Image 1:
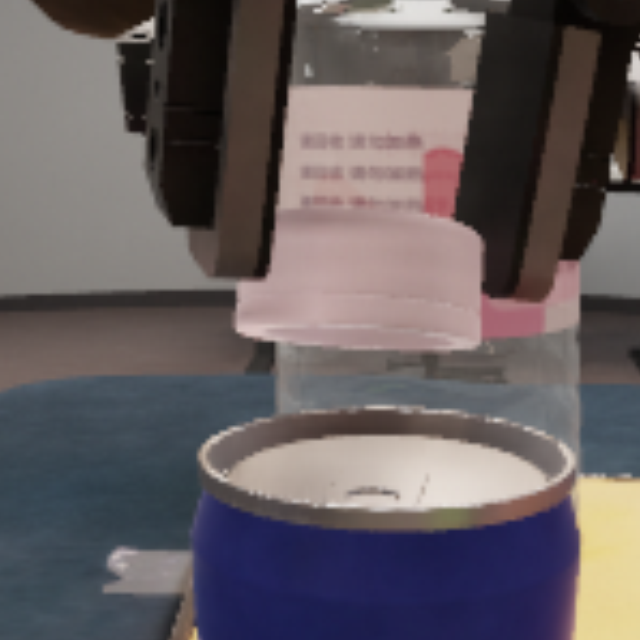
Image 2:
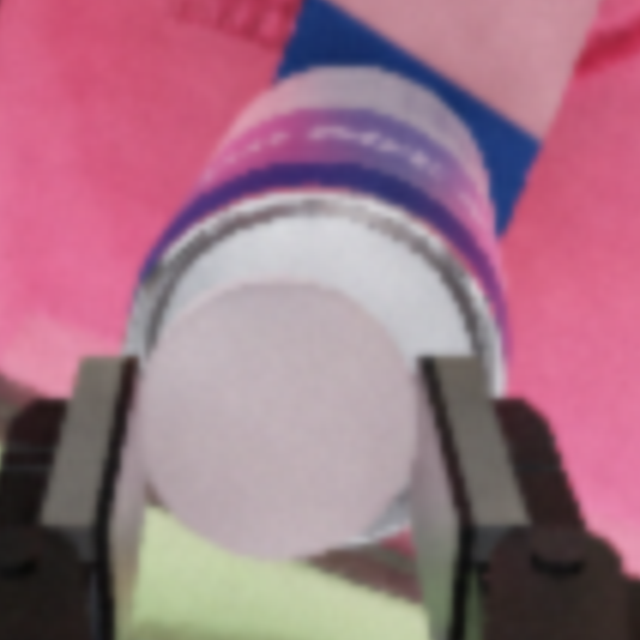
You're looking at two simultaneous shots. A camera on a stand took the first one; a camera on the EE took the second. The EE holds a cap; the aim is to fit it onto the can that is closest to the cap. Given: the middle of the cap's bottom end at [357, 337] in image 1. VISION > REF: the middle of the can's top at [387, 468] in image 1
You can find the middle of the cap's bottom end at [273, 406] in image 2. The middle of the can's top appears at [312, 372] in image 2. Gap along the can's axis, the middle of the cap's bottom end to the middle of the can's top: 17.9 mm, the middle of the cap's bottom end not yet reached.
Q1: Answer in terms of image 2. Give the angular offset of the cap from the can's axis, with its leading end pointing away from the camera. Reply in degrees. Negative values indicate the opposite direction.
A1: +16

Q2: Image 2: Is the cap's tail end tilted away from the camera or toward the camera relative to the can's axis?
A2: toward

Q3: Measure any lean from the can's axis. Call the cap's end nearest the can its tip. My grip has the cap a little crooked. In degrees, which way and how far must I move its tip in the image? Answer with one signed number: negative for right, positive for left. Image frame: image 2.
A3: -5°

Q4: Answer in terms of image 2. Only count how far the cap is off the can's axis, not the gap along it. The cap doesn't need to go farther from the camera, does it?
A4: Yes, it does.

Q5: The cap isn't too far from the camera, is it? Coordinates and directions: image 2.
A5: No, it isn't.
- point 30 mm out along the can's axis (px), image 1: [386, 249]
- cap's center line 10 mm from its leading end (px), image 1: [360, 264]
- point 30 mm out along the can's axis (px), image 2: [292, 463]
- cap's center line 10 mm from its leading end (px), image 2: [277, 417]
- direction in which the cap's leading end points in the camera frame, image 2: [0.03, 0.02, 1.00]
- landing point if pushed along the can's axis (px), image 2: [287, 356]
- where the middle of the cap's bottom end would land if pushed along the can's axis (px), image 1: [358, 466]

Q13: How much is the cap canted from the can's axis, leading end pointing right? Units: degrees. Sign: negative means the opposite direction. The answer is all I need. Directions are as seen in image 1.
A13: -3

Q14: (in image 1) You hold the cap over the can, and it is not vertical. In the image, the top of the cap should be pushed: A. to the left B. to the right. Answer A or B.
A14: A
